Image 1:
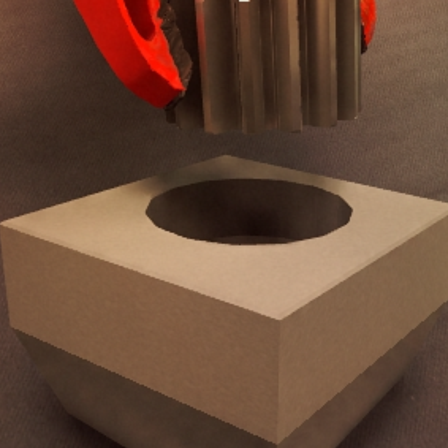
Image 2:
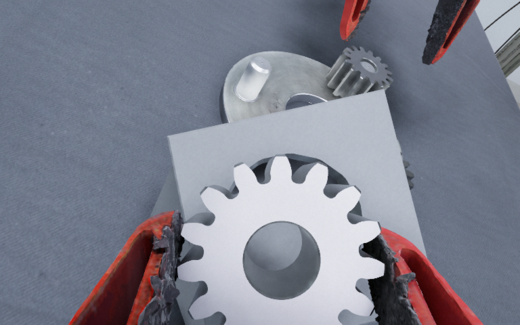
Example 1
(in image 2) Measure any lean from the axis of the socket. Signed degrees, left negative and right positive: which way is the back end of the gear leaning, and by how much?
+2°
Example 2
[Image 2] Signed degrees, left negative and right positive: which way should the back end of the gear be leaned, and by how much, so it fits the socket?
-2°
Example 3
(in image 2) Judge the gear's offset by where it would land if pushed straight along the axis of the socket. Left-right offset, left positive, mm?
6.2 mm
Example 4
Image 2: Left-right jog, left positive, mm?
-6.2 mm
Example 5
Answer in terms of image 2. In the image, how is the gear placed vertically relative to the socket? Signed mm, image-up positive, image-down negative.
-2.8 mm
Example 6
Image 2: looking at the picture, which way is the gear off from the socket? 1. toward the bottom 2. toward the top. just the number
1
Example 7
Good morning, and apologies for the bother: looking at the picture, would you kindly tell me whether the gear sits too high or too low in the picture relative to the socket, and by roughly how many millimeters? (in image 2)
Too low, by 2.8 mm
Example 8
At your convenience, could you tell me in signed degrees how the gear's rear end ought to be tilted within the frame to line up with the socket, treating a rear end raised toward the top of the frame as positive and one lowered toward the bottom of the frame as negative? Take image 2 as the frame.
+3°
